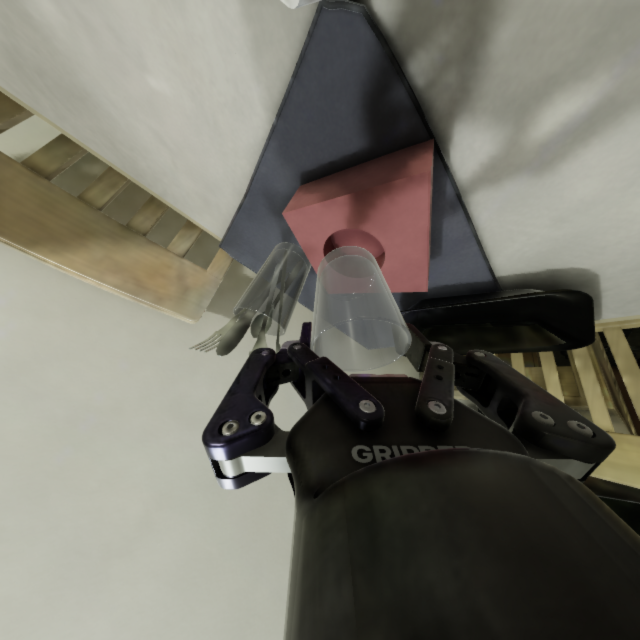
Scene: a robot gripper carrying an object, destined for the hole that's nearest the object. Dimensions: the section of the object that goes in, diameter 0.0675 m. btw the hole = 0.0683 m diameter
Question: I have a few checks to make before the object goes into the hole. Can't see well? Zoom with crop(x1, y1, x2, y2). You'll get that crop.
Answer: crop(260, 220, 470, 430)
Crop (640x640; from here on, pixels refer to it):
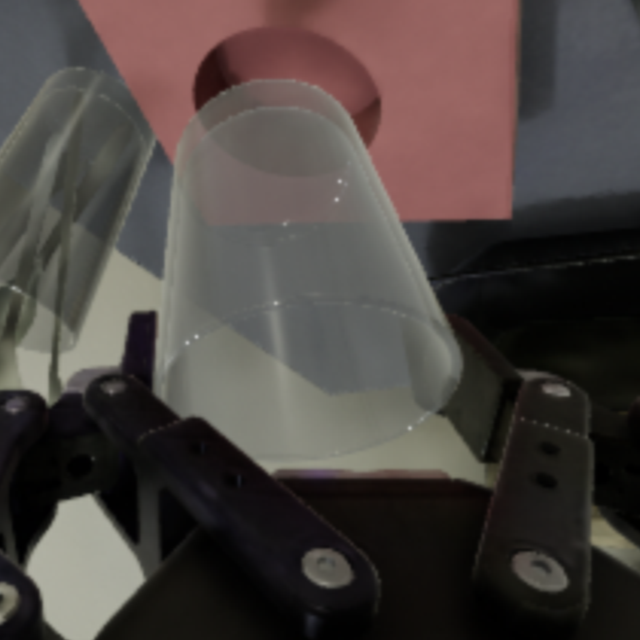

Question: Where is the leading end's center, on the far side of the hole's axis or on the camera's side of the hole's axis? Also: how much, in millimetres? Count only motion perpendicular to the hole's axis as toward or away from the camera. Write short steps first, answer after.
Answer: Leading end at (264,159), hole at (283,111)
Gap along the axis ≈ 19.2 mm
Pushed straight in, it lands at (277,122)
Its miss has a component of 12.0 px away from the camera
Scale that way ≈ 2.07 px/mm
Offset = 12.0 / 2.07 = 5.8 mm
Answer: 5.8 mm to the far side

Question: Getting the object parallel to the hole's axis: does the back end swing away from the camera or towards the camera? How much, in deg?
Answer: 15 deg away

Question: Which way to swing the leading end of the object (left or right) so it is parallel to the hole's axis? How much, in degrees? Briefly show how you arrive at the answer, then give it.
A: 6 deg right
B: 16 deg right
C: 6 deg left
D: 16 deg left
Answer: Leading end at (264,159)
50 mm back along its center line: (280,259)
If it were straight, that would be at (227,274)
The difference has a component of 45.5 px right
At about 3.22 px/mm, that's 45.5 / 3.22 = 14.1 mm
Its back end leans asin(14.1 / 50) = 16° that way, so its leading end points left
Answer: B
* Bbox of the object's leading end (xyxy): [176, 76, 354, 226]
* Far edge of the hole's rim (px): (263,171)
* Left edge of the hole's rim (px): (193,84)
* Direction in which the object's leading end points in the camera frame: [-0.01, -0.76, 0.64]
